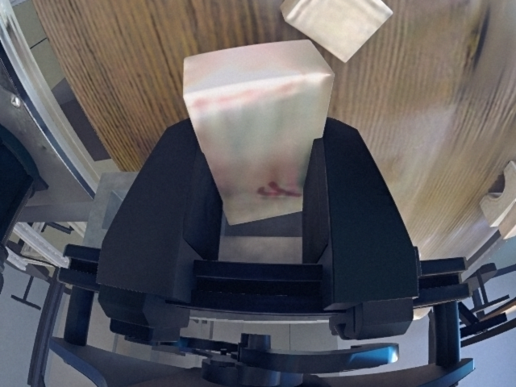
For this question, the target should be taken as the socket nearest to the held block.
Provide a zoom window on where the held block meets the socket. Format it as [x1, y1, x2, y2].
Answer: [100, 10, 400, 310]
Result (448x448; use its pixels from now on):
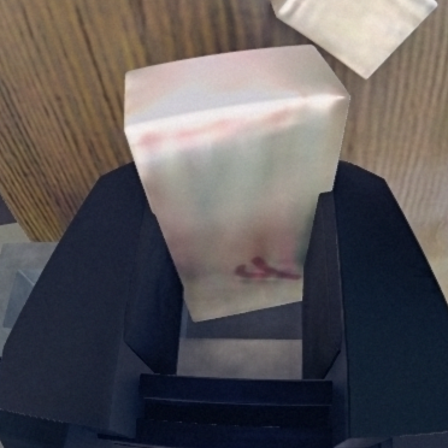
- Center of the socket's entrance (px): (243,303)
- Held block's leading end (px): (244,285)
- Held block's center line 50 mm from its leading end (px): (234,128)
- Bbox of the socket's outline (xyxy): [176, 270, 309, 339]
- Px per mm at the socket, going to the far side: 3.6
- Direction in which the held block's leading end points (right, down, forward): [0.05, 0.49, 0.87]
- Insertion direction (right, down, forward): [0.03, 0.46, 0.89]
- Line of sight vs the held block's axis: 28°
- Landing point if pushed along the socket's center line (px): (244,289)
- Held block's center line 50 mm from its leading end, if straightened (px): (240,135)

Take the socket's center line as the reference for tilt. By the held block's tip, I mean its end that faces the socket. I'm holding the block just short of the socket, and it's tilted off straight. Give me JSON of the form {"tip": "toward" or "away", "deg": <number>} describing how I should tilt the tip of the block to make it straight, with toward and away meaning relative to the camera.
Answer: {"tip": "away", "deg": 2}

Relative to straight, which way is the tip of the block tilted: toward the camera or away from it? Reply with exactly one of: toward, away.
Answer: toward

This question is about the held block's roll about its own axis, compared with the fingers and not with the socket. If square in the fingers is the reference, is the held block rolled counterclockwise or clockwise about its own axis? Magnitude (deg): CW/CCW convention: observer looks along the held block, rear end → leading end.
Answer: Counterclockwise, 14°

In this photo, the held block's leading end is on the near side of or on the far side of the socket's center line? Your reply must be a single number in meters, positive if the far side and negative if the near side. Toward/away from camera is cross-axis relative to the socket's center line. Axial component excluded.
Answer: 0.0040

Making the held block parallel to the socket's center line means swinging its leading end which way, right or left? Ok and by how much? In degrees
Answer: Left, 1°

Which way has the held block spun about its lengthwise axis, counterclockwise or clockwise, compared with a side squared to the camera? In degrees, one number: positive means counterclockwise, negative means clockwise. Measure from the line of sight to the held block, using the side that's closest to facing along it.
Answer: 9

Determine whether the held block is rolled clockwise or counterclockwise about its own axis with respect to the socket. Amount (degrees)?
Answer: Counterclockwise, 13°

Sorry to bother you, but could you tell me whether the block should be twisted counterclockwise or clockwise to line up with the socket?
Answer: Clockwise
